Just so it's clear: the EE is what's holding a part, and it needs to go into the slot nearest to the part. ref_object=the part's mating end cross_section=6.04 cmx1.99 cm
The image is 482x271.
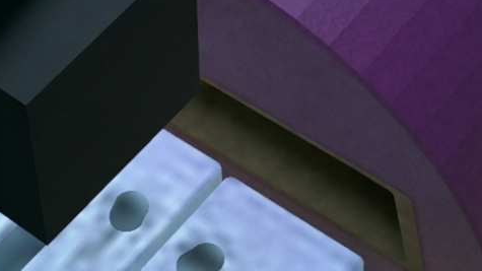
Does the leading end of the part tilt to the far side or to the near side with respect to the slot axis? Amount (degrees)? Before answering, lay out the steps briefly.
Leading end at (234, 198)
10 mm back along its center line: (200, 236)
If it were straight, that would be at (200, 237)
The difference has a component of 1.3 px to the near side
At about 1.7 px/mm, that's 1.3 / 1.7 = 0.8 mm
Its rear end leans asin(0.8 / 10) = 5° that way, so its leading end points to the far side
=> 5° to the far side
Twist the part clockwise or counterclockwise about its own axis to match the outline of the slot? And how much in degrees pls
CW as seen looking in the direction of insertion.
7° counterclockwise
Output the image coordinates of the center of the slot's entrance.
(261, 146)
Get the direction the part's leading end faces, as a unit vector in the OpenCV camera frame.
[0.62, -0.64, 0.45]
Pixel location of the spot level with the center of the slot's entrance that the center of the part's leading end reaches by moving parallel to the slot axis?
(274, 154)
